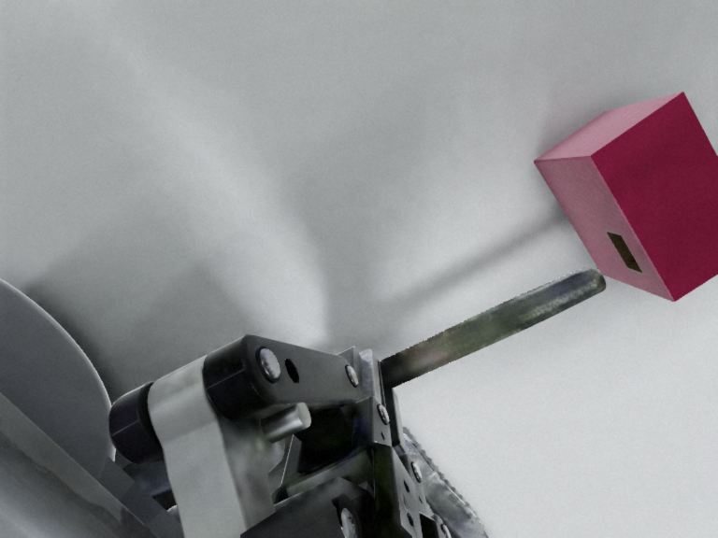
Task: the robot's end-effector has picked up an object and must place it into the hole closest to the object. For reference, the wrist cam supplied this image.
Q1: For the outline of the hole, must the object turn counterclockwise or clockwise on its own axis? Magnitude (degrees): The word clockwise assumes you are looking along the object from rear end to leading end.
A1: 26° clockwise
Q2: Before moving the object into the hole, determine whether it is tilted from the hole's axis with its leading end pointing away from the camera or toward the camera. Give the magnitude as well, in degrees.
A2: 0°
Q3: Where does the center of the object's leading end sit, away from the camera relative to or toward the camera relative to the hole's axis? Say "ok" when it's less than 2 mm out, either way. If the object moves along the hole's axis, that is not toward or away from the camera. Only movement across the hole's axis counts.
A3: Away
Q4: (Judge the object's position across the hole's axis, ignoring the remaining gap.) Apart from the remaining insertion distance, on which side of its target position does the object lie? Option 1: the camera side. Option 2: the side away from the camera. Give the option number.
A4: 2
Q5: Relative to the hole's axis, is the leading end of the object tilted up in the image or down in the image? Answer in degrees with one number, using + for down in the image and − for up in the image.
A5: 9
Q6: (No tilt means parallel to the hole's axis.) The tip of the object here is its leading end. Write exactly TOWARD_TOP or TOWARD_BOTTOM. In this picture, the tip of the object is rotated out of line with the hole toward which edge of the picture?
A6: TOWARD_BOTTOM
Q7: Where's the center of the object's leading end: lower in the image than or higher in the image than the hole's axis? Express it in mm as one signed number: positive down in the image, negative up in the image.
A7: 2
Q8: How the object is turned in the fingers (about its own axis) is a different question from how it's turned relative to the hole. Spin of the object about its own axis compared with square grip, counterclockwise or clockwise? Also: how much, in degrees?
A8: 30° counterclockwise
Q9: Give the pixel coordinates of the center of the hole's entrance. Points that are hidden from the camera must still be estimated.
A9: (624, 252)
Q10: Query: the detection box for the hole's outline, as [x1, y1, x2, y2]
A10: [605, 231, 643, 273]
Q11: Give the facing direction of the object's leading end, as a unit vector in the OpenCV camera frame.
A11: [0.89, -0.44, -0.14]
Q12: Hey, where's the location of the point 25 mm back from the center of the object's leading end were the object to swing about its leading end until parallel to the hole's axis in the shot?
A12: (539, 316)
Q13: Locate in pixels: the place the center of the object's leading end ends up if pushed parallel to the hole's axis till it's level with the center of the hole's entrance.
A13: (625, 260)
